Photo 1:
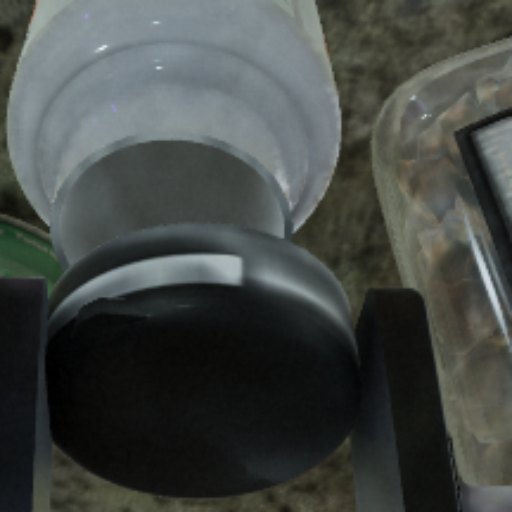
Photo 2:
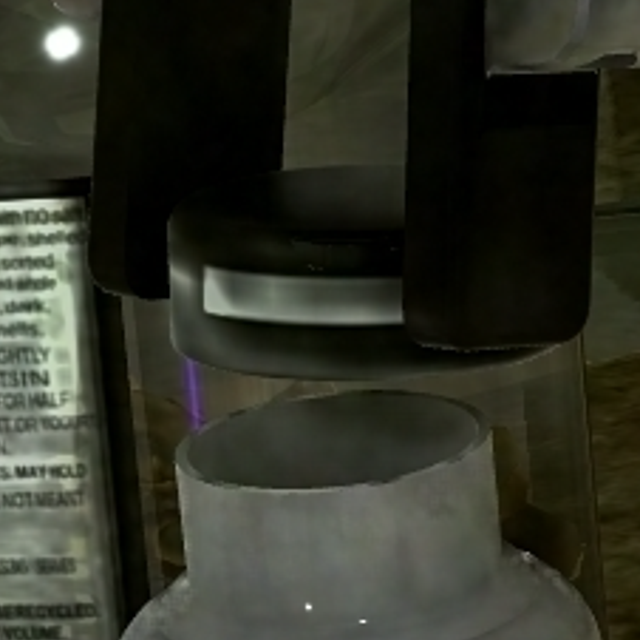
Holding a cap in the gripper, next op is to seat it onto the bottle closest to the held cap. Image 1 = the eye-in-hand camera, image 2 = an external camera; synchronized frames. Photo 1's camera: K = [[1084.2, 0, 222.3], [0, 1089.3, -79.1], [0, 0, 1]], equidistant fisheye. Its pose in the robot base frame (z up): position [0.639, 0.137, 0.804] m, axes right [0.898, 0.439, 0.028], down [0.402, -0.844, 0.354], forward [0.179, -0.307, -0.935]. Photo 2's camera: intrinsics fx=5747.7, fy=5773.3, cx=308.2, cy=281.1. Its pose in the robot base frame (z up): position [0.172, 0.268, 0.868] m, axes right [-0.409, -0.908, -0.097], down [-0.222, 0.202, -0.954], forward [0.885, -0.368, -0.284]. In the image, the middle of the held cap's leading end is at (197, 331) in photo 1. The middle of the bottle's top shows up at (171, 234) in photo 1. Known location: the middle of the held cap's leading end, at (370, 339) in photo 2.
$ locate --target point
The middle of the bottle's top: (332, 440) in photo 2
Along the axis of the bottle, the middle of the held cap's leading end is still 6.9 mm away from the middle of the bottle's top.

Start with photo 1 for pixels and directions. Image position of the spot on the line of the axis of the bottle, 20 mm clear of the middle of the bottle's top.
(169, 338)

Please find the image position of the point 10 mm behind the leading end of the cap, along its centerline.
(198, 390)

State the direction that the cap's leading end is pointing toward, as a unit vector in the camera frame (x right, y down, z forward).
[-0.03, -0.45, 0.89]

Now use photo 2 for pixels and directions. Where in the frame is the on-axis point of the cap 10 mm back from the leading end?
(367, 241)

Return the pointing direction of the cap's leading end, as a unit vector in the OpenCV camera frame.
[0.03, 0.98, 0.20]

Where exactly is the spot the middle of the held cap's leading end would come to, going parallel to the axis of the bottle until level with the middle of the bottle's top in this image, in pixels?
(376, 404)

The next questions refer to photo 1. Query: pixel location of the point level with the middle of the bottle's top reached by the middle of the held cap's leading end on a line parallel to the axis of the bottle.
(197, 297)

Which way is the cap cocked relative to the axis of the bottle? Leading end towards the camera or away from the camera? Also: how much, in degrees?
Towards, 6 degrees

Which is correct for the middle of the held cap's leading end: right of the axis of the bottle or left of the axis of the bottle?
Right

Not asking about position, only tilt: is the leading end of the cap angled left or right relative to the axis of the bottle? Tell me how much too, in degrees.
0 degrees

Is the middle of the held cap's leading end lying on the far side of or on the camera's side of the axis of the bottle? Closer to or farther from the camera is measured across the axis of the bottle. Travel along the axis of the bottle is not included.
Far side

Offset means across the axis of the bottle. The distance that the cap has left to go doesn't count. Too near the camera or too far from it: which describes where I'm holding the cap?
Too far from it.
